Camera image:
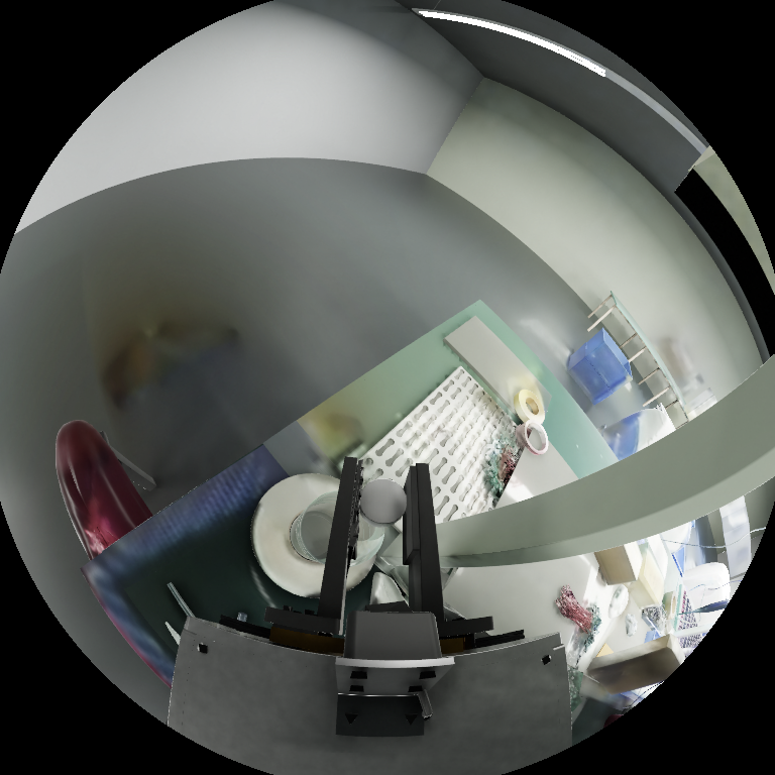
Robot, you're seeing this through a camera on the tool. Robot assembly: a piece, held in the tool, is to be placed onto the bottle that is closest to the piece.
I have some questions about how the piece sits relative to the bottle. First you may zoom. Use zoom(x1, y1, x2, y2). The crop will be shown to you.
zoom(310, 450, 440, 580)
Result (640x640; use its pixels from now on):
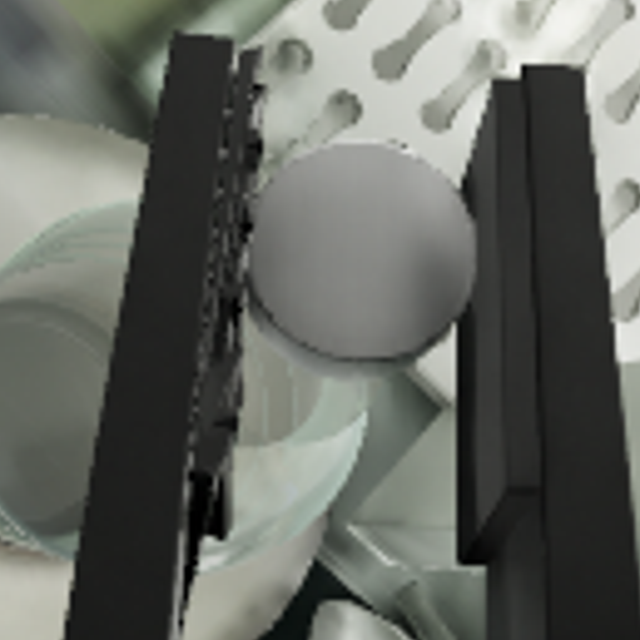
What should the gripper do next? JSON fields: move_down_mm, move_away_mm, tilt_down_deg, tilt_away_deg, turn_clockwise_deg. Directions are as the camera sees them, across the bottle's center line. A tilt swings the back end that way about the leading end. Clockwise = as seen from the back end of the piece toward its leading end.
{"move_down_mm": 6.3, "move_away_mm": -6.7, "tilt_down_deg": 9, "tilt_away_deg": 14, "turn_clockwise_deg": 0}
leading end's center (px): [350, 276]
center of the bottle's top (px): [295, 352]
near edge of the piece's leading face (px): [247, 315]
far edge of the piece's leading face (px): [449, 236]
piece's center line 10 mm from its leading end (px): [358, 256]
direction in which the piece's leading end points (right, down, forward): [-0.11, 0.60, 0.79]
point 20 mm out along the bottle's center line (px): [360, 333]
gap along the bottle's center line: 7.2 mm
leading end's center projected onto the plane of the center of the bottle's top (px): [328, 285]
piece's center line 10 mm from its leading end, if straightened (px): [384, 262]
